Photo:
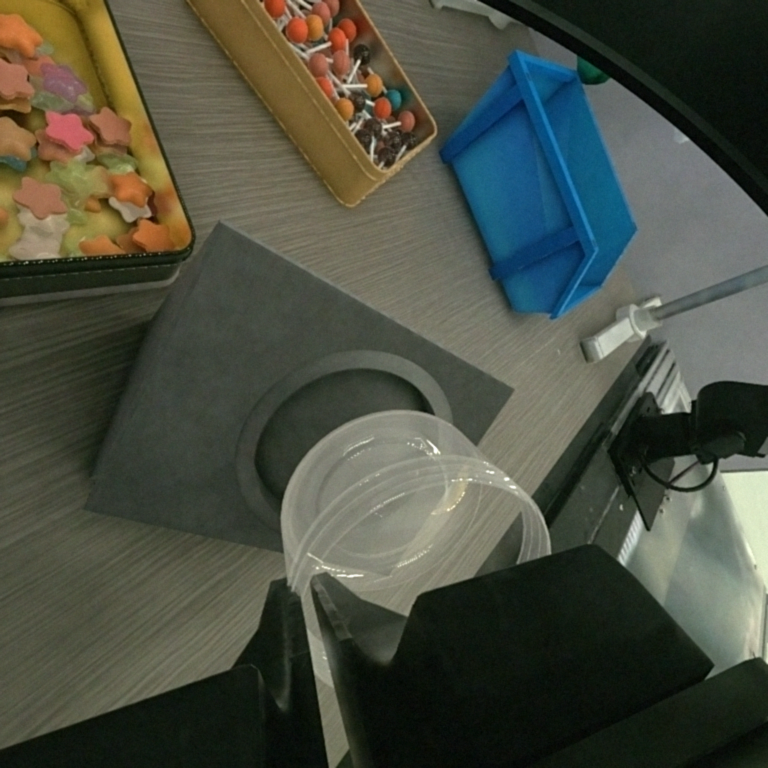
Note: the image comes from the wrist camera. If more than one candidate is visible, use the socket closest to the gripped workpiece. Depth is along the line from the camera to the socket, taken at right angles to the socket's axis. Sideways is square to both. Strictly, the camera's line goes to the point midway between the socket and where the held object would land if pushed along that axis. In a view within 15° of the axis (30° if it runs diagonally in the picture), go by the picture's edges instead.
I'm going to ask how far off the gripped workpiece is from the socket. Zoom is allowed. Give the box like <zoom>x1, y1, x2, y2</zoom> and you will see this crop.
<zoom>200, 280, 610, 690</zoom>
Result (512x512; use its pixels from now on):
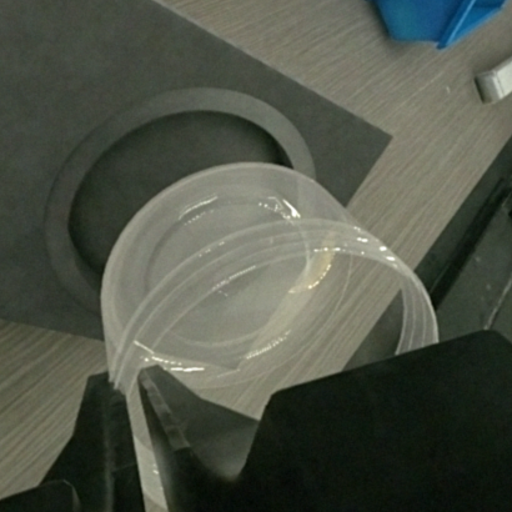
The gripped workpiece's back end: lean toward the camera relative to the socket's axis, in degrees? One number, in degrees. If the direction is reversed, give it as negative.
3
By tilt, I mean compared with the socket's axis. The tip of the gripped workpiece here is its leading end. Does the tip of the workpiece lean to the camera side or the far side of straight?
It leans to the far side, by 3°.
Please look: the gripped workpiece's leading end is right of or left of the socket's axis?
right
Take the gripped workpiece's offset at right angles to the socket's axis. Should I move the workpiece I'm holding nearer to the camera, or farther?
I should move it nearer.
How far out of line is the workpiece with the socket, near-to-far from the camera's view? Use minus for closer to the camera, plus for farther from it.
+9.2 mm
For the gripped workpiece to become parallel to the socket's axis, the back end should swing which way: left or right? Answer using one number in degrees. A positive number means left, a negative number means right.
0
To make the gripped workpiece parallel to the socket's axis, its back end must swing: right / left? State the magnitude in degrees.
0°
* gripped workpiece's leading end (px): [228, 270]
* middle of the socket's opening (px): [190, 220]
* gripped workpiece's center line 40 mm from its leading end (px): [273, 360]
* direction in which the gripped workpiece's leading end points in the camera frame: [-0.29, -0.34, 0.89]
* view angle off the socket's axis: 36°
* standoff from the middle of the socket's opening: 21.8 mm
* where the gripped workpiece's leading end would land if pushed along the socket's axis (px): [209, 233]
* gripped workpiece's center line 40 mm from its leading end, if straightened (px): [276, 365]
